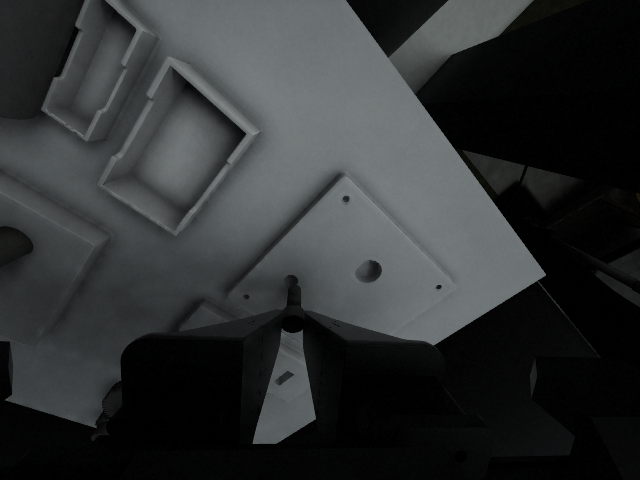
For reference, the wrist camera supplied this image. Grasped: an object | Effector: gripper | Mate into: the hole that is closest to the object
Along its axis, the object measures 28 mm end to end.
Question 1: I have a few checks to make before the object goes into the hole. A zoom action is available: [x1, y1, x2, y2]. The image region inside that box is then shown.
[230, 260, 330, 360]
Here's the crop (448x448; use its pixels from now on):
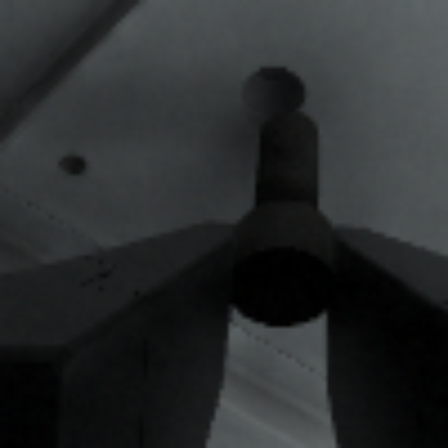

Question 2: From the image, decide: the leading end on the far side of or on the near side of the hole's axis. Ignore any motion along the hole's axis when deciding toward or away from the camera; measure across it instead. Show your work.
Leading end at (289,135), hole at (273,94)
Gap along the axis ≈ 5.5 mm
Pushed straight in, it lands at (291,110)
Its miss has a component of 14.7 px to the far side
Scale that way ≈ 5.63 px/mm
Offset = 14.7 / 5.63 = 2.6 mm
=> Far side

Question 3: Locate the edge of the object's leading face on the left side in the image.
(259,133)

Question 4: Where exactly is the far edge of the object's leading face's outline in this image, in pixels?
(287,158)

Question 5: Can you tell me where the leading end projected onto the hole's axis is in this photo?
(270,118)

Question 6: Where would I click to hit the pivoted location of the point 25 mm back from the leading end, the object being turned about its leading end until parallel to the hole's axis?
(280,272)

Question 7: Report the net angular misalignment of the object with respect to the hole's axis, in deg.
2 degrees
